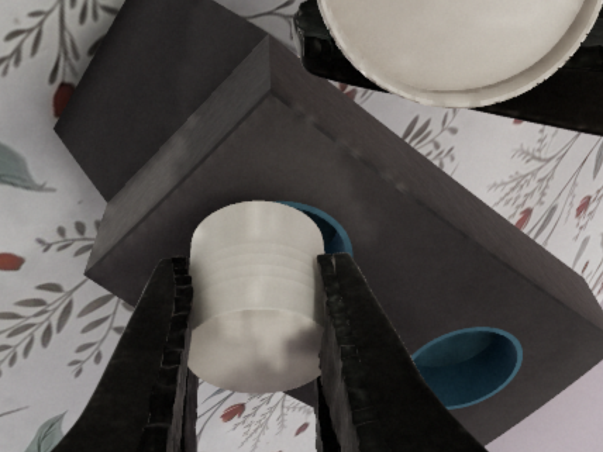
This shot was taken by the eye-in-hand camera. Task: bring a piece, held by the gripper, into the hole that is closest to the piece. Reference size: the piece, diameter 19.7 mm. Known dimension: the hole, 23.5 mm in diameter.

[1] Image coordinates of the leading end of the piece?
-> [257, 248]
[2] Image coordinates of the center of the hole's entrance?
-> [277, 261]
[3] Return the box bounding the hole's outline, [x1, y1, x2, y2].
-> [209, 207, 346, 309]
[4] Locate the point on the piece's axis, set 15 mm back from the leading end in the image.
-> [258, 324]
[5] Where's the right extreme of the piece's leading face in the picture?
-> [323, 245]
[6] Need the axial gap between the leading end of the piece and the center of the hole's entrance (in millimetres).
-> 11
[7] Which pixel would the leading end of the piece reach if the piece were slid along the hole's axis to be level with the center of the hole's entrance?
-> [257, 206]
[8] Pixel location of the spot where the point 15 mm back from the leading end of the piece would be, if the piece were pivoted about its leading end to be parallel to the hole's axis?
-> [256, 315]
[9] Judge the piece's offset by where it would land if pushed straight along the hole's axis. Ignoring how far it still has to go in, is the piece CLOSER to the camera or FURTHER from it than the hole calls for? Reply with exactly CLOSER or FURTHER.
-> CLOSER
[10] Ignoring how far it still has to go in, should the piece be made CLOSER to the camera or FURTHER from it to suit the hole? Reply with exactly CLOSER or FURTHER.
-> FURTHER
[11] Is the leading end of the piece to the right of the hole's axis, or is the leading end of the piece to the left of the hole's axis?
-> left
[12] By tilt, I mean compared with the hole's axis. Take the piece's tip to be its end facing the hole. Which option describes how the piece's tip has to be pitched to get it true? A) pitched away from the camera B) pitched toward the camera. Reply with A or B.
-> A
